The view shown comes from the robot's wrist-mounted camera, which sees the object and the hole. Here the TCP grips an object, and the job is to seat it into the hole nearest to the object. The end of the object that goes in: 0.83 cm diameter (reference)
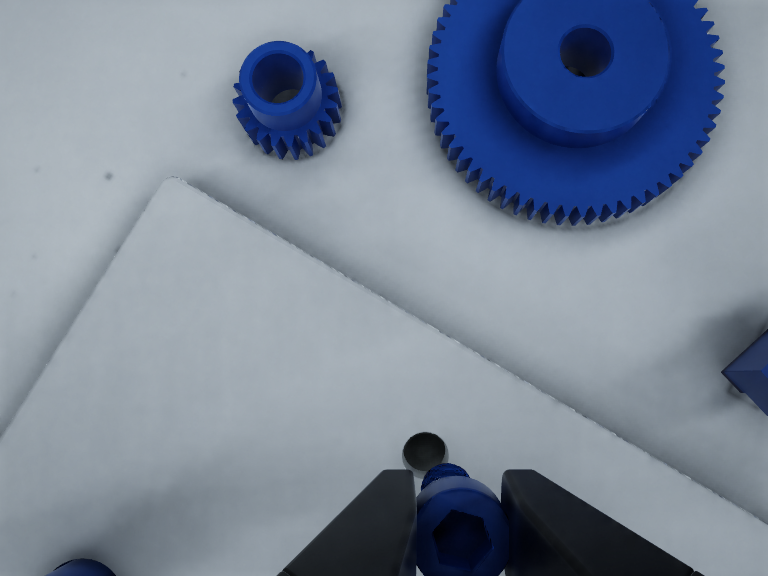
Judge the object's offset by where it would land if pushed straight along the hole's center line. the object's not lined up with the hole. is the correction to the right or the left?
to the left

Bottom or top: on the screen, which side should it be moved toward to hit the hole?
top

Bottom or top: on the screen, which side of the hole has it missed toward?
bottom

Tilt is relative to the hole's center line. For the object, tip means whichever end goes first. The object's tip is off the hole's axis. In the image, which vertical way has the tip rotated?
Up

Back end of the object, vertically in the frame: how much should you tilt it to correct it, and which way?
5.4°, up

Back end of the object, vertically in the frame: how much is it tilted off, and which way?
5.4°, down
